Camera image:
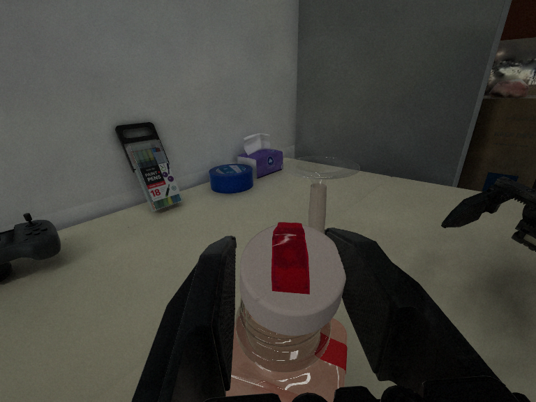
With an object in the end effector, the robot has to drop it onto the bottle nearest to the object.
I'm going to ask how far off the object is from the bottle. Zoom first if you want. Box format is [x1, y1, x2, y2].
[200, 190, 400, 390]
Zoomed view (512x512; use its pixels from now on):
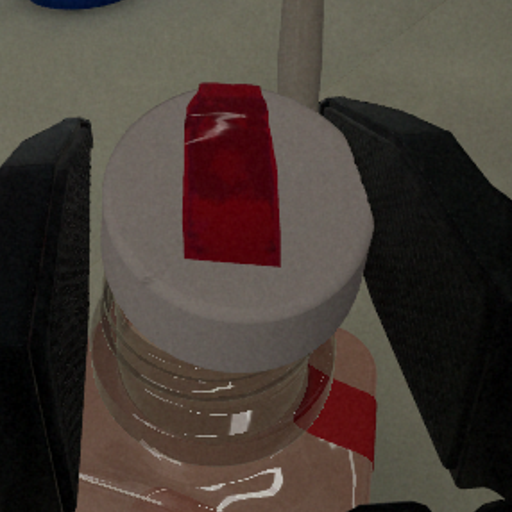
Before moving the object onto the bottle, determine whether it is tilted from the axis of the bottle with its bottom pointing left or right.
Left
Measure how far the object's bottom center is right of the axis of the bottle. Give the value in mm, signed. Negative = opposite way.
3.2
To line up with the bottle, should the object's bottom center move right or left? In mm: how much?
Left, 3.2 mm
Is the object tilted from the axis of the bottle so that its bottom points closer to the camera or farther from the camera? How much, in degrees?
Farther, 19 degrees
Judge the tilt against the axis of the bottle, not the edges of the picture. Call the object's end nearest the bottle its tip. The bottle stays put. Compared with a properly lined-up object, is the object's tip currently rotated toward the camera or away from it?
The tip is rotated 19° away from the camera.
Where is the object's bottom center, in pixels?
(231, 234)
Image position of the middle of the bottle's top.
(211, 272)
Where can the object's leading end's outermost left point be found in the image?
(102, 228)
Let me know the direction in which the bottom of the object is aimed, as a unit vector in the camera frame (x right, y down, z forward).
[0.01, 0.73, 0.68]
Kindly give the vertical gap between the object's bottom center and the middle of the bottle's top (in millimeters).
8.4 mm
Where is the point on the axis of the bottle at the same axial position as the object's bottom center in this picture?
(210, 231)
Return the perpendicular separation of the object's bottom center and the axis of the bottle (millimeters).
3.3 mm
